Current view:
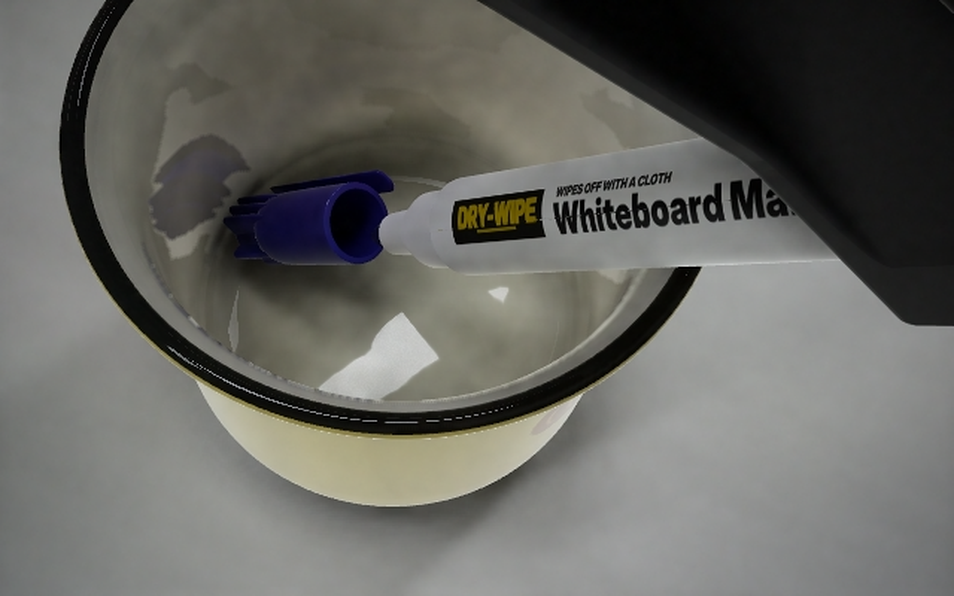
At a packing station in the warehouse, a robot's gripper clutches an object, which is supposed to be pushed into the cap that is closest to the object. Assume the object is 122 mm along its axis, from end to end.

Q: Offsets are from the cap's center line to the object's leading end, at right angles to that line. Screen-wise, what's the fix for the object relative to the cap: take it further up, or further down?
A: Take it further up on the screen.
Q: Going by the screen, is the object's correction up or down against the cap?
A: The correction is up on the screen.
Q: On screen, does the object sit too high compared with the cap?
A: No
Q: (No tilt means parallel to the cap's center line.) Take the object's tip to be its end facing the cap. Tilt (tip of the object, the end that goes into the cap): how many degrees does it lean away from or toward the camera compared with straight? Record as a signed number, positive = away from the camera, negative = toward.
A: 7°
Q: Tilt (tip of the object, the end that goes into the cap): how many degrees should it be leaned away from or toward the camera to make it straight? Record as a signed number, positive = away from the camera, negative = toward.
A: -7°
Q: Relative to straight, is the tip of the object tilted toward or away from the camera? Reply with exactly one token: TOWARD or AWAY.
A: AWAY
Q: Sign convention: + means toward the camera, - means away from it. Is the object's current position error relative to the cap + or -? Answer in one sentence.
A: The error is +.
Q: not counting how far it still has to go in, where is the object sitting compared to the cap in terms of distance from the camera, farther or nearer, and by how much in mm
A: nearer, 5.5 mm
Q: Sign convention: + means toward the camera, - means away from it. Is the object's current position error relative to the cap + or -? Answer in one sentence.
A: The error is +.
